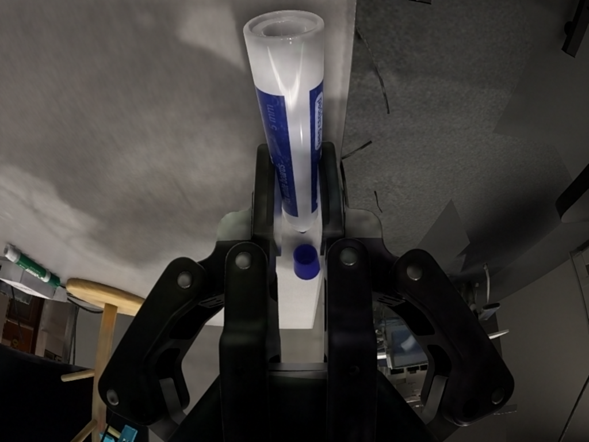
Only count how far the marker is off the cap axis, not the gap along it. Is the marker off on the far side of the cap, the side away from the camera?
Yes
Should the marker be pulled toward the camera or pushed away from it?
pulled
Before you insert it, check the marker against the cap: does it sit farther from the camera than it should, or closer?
Farther
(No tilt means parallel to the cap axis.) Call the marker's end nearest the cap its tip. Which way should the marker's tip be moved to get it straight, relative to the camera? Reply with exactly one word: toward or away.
toward
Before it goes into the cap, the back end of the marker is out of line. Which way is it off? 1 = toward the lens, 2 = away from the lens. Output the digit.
1
